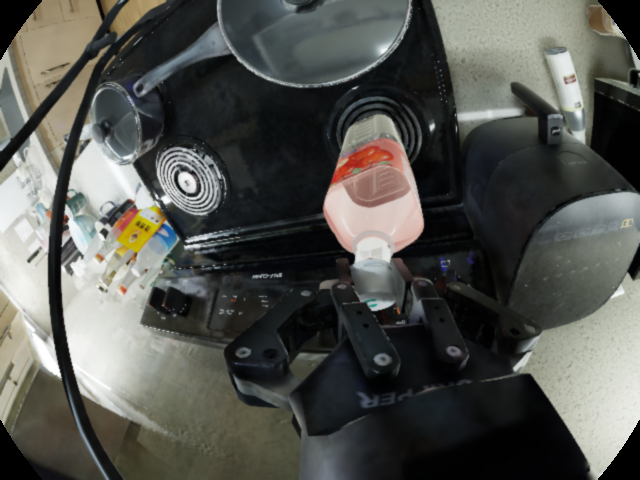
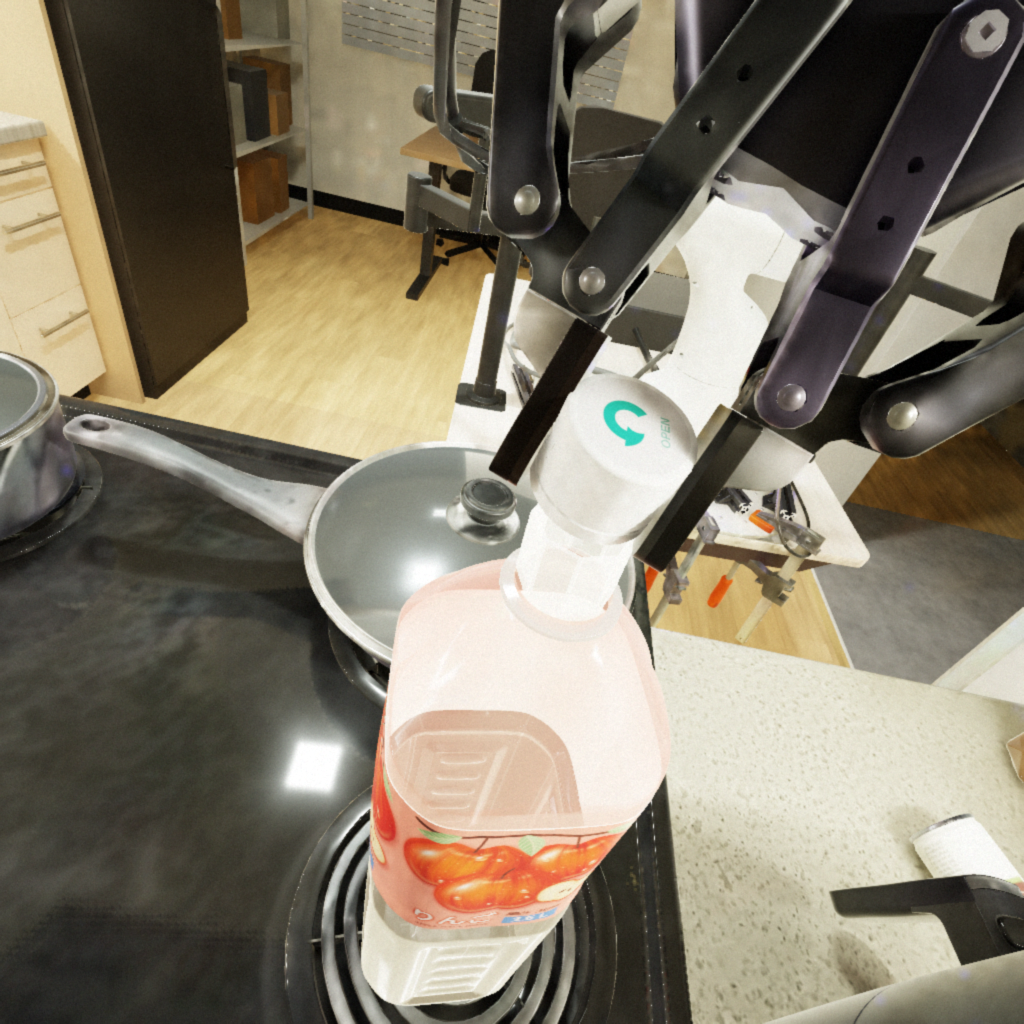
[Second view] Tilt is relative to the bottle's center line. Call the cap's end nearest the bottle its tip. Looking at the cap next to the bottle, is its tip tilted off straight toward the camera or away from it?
Its tip is tilted off away from the camera.

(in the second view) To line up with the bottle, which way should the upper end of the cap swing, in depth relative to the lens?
Away from the lens

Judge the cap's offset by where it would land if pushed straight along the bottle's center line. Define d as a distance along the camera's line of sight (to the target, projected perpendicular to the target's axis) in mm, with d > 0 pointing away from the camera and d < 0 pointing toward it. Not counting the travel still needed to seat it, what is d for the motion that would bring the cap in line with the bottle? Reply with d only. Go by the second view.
-5.4

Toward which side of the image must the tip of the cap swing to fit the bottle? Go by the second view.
Right

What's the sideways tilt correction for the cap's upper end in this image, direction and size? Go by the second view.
Left, 10°

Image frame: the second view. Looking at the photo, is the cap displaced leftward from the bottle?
Yes
